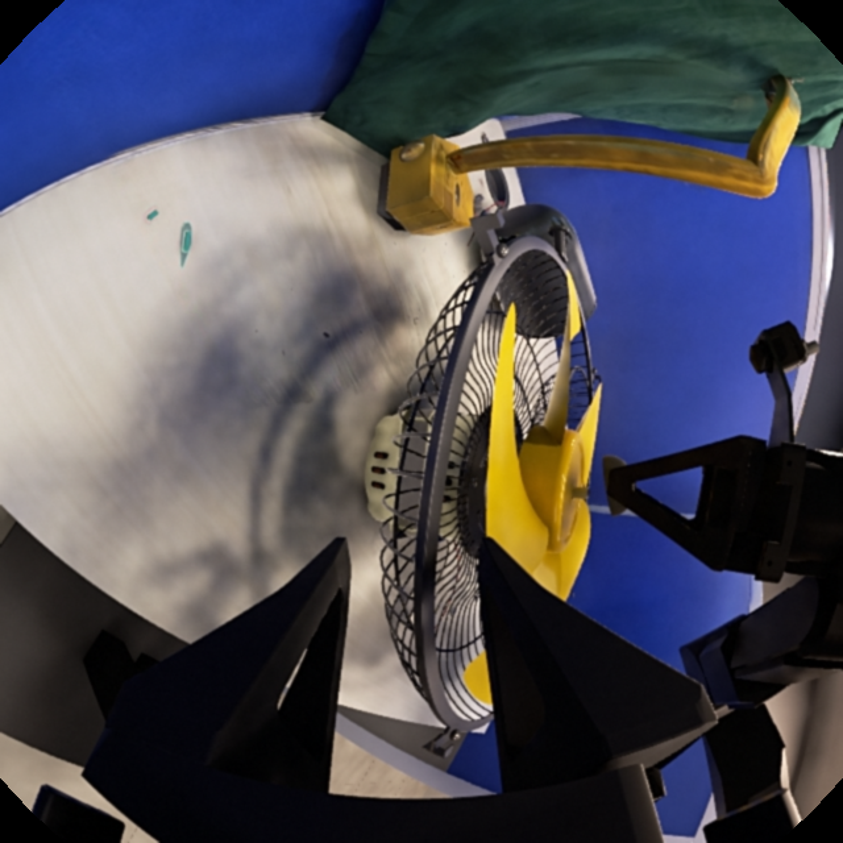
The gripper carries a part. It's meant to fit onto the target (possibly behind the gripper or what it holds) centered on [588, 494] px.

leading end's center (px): [608, 486]
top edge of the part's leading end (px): [604, 456]
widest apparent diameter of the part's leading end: 61 px
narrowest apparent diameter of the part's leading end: 7 px
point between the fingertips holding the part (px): [611, 480]
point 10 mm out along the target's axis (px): [604, 495]
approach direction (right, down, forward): [-0.82, -0.06, 0.56]
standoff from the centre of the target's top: 12 mm
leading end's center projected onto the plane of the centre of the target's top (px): [590, 484]
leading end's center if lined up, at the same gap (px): [607, 496]
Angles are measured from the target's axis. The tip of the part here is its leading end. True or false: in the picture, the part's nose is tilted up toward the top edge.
False
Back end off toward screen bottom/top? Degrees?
Toward screen top, 16°
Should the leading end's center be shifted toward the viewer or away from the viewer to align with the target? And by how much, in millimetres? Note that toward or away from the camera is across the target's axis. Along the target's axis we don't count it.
Can't tell exactly from this view: somewhere between 16 mm toward and 8 mm away. A closer look or another angle would help.
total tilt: 17°
